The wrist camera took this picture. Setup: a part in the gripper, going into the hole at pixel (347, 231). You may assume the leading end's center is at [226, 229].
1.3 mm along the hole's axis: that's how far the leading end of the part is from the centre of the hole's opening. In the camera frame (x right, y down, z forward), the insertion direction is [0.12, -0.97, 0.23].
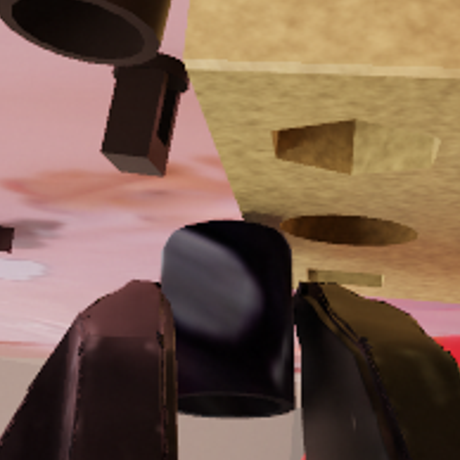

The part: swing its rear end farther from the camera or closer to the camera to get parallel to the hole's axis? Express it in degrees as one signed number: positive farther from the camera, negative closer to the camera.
9
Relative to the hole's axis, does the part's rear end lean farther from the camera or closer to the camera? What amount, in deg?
closer, 9 degrees
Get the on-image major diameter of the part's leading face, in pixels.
118 px
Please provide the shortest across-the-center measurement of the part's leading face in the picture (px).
42 px
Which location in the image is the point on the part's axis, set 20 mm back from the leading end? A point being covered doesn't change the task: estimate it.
[225, 406]
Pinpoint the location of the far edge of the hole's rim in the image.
[342, 245]
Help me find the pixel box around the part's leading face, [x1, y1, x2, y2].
[167, 207, 285, 249]
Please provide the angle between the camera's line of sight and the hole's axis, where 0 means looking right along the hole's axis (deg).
77 degrees
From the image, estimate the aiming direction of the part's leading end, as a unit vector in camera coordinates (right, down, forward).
[0.04, -0.92, 0.38]
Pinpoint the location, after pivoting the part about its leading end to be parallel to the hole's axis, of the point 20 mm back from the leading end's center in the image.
[209, 408]
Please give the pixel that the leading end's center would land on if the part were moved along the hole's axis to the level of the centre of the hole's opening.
[227, 218]
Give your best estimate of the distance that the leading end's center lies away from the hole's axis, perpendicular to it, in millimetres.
13.6 mm
